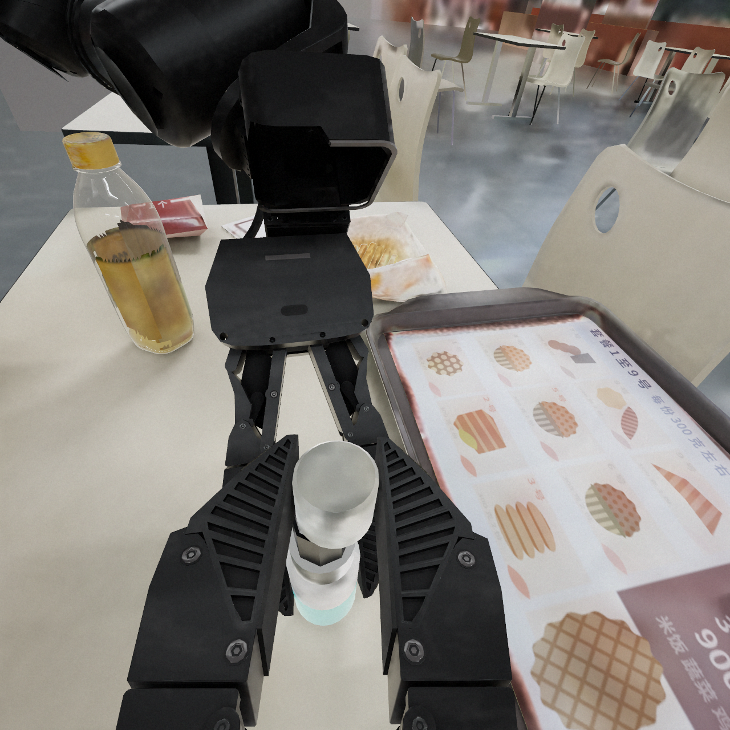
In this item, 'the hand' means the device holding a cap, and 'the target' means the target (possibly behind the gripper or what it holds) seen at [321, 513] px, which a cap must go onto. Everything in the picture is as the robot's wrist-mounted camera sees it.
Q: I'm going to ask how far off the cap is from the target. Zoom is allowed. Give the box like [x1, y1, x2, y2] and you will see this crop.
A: [280, 450, 420, 590]
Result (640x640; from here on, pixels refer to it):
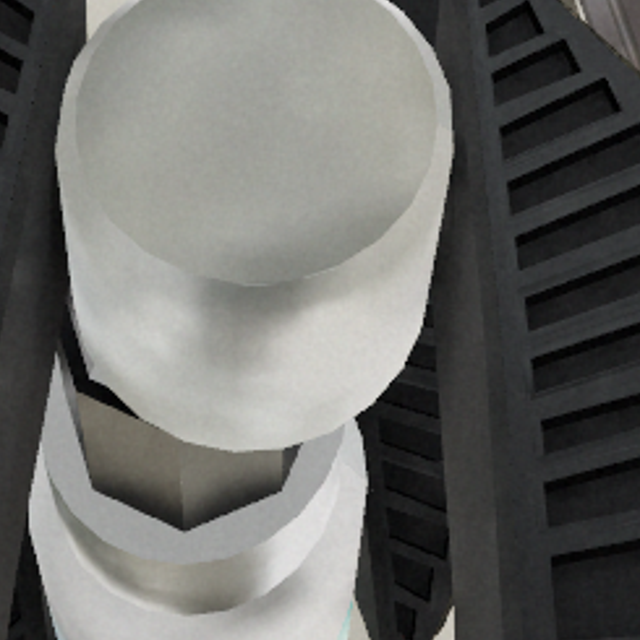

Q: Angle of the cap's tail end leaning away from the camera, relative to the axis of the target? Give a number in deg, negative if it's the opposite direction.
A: 1

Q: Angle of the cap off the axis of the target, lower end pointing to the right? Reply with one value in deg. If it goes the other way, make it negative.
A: -1

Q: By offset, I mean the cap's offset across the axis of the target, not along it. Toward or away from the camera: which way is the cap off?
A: Toward the camera

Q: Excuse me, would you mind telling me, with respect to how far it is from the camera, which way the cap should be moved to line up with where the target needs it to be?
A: Farther from the camera

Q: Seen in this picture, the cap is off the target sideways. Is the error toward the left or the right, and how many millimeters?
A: Toward the right, 5.6 mm

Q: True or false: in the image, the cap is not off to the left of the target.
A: True

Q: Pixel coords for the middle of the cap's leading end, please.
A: [252, 269]

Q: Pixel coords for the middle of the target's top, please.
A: [188, 291]

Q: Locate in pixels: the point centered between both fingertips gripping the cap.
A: [261, 57]

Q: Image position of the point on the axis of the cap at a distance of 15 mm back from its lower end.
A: [255, 181]

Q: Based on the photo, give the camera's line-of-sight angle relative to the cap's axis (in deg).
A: 26

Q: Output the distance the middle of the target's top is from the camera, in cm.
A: 16.9 cm

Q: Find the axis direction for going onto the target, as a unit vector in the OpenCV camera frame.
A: [-0.06, 0.72, 0.70]

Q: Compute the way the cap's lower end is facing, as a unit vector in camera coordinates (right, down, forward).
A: [-0.07, 0.73, 0.68]

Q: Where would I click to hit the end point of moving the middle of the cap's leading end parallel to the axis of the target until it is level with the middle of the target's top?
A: [252, 309]

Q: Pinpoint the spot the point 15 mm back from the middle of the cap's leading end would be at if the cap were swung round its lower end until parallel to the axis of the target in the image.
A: [252, 184]
